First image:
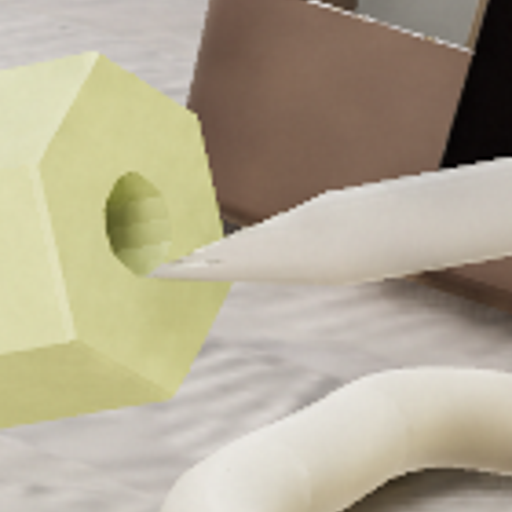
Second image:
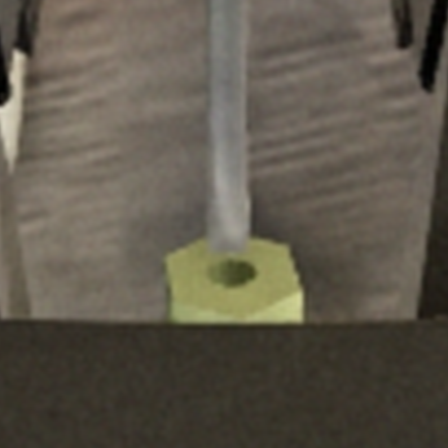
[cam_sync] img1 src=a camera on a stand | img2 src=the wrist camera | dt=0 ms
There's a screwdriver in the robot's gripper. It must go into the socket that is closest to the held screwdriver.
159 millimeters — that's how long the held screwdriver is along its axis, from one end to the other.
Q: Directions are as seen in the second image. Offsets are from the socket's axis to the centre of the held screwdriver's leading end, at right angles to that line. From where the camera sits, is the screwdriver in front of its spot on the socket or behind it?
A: behind
